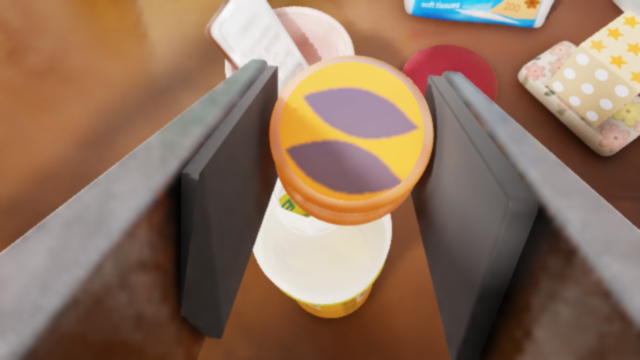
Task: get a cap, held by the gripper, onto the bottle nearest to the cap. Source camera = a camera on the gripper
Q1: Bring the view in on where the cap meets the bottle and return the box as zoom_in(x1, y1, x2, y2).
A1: zoom_in(210, 50, 460, 300)
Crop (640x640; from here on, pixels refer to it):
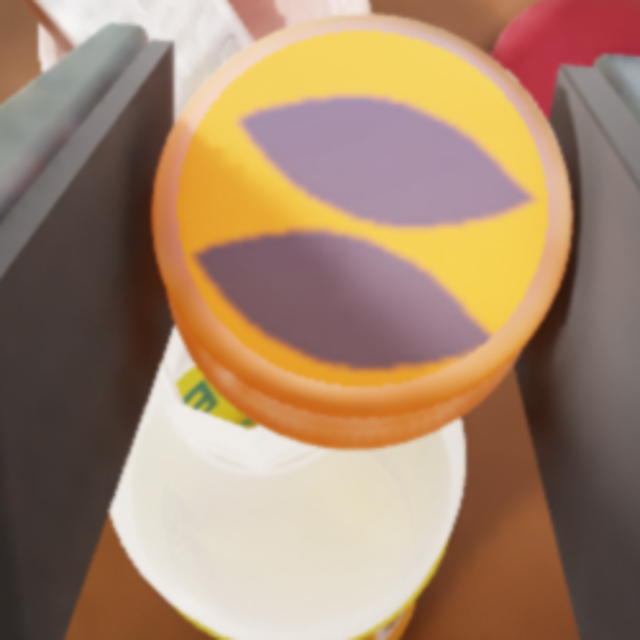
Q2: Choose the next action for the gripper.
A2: Tilt the cap's back end 11° away from the viewer, pivoting on its bottom. Shift the cap 11.8 mm to the left and 7.6 mm away from the viewer. Then push it straight on.
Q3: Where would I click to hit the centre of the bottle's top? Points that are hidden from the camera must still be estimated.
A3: [249, 332]
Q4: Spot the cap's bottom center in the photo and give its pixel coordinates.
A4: [351, 267]
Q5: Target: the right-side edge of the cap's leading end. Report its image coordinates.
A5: [531, 240]
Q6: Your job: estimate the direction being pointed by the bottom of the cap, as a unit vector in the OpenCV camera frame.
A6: [0.03, 0.17, 0.98]
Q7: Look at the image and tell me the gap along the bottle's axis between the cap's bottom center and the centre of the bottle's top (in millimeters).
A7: 32.5
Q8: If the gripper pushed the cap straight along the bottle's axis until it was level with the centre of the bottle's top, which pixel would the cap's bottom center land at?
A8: [351, 374]
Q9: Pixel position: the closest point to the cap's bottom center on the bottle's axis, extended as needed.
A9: [216, 215]
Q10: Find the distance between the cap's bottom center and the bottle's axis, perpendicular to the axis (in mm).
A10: 14.1
